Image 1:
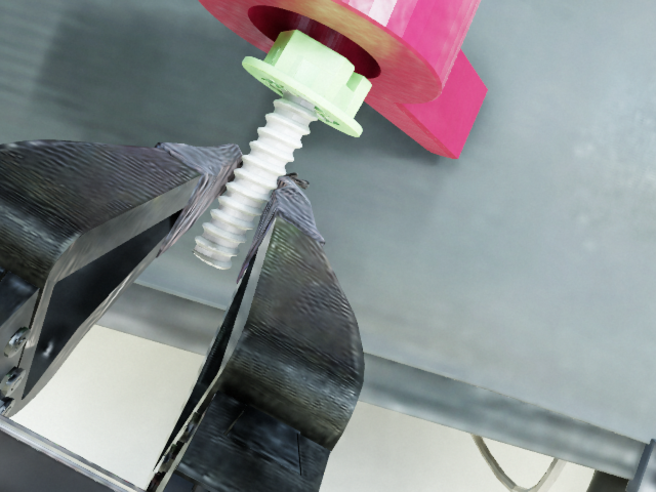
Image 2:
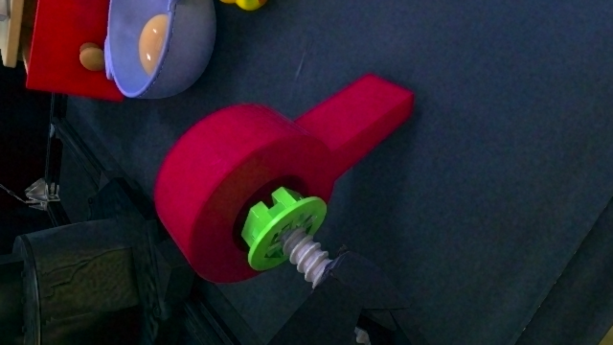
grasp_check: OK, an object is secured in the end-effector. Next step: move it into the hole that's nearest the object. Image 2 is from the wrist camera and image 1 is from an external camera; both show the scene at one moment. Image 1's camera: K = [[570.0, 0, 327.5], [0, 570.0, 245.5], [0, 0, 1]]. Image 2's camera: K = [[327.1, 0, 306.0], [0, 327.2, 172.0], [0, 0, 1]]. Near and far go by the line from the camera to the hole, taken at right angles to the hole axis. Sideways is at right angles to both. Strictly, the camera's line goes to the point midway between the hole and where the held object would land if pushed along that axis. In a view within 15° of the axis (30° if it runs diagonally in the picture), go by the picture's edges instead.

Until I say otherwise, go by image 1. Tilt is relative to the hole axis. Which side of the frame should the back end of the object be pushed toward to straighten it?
Right
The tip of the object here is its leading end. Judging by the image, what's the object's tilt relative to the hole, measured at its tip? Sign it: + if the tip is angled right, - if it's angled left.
8°
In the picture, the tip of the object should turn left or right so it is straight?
left
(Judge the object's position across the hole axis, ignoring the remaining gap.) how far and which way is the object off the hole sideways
4.1 mm right
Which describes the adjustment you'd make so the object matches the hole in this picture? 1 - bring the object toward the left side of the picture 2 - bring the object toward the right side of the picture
1
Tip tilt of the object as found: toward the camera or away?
As found, the tip is tilted 4° toward the camera.
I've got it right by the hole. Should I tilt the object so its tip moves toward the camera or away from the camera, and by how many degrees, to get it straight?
Tip away from the camera, 4°
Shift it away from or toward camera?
Away
